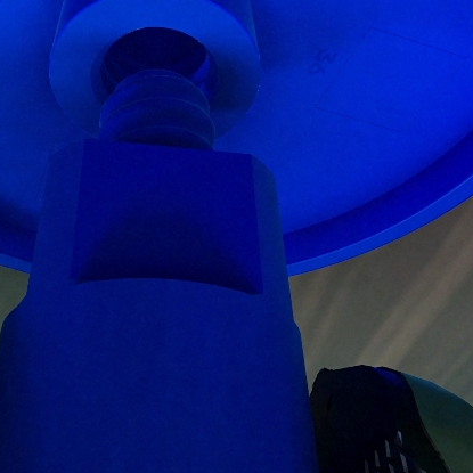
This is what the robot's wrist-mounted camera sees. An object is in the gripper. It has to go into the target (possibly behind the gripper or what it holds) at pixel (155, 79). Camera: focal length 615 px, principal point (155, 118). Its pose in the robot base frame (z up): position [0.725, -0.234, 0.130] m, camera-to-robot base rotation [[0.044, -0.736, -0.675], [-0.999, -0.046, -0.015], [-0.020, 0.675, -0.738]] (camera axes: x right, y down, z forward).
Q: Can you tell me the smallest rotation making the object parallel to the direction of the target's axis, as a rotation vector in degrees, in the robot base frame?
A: [0, 7, 0]
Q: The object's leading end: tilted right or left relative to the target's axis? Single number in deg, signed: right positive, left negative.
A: 0
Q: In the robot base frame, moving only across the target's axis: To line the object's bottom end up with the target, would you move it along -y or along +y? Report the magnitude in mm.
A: 0.4 mm +y
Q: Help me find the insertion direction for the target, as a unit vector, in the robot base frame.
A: [0.00, 0.00, -1.00]
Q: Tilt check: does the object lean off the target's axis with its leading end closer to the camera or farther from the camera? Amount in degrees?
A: 7° closer
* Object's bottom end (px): (156, 97)
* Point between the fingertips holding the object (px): (151, 340)
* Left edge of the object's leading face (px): (112, 96)
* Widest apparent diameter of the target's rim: 126 px
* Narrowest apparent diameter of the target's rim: 98 px
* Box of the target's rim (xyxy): [92, 26, 218, 125]
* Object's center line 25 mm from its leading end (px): (154, 204)
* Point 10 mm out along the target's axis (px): (154, 112)
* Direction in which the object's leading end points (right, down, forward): [0.02, -0.76, 0.65]
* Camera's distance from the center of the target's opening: 12.7 cm
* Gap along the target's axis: 5.8 mm
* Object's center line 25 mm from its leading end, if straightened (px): (154, 194)
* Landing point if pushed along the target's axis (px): (157, 79)
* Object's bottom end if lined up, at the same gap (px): (154, 97)
